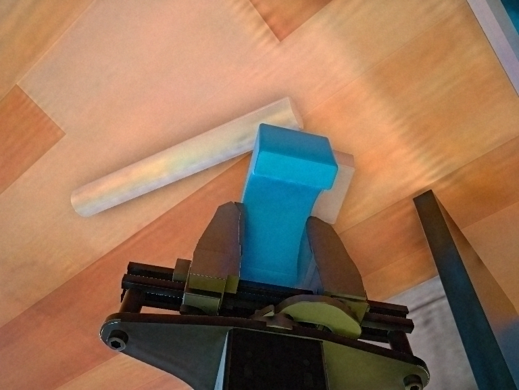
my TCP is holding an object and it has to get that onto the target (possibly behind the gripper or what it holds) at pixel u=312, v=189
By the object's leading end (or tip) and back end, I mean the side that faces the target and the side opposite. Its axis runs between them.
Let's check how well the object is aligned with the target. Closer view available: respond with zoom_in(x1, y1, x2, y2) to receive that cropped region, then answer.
zoom_in(150, 40, 420, 310)
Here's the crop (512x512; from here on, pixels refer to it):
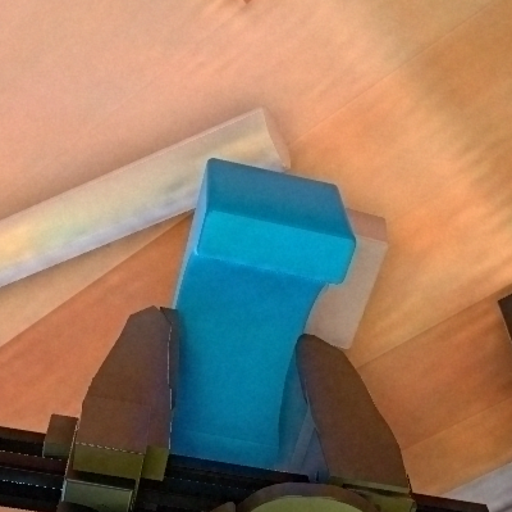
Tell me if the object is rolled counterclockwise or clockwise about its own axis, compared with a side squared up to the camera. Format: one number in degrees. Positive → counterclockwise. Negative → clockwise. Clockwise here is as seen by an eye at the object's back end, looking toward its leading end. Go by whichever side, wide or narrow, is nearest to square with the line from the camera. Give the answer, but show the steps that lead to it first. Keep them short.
Across its leading end, its midline runs from [178, 277] to [300, 302]
Square to the camera, that would run from [177, 293] to [303, 286]
So it's rolled about 17° clockwise
So: -17
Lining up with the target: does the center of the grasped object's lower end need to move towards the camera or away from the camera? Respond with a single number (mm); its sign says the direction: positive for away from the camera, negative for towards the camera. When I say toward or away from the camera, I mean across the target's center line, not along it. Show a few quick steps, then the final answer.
Leading end at [240, 290], target at [308, 282]
Gap along the axis ≈ 3.1 mm
Pushed straight on, it lands at [241, 283]
Its miss has a component of 9.2 px away from the camera
Scale that way ≈ 3.79 px/mm
Offset = 9.2 / 3.79 = 2.4 mm
So: -2.4
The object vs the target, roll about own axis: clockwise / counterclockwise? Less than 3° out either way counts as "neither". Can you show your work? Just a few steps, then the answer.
Across its leading end, its midline runs from [178, 277] to [300, 302]
Matched to the target, that would run from [178, 278] to [301, 301]
So it's rolled about 1° clockwise
So: neither
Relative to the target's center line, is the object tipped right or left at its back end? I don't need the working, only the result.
Right
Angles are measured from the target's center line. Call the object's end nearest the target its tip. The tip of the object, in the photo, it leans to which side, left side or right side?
left
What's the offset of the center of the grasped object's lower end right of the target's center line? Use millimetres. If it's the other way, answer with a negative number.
-15.2
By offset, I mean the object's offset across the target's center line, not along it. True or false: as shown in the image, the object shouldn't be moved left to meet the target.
True
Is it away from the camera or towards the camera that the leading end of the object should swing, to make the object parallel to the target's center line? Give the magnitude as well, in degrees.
Towards, 2°
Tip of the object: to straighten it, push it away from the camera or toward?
Toward
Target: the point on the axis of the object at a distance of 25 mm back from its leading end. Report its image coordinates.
[243, 348]
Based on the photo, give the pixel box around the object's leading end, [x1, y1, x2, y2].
[153, 154, 339, 405]
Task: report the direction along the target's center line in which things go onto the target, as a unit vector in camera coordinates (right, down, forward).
[0.13, -0.49, 0.86]
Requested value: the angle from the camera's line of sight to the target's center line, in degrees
29°
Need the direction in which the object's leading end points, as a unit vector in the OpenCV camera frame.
[0.01, -0.48, 0.88]
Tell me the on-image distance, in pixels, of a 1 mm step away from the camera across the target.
3.8
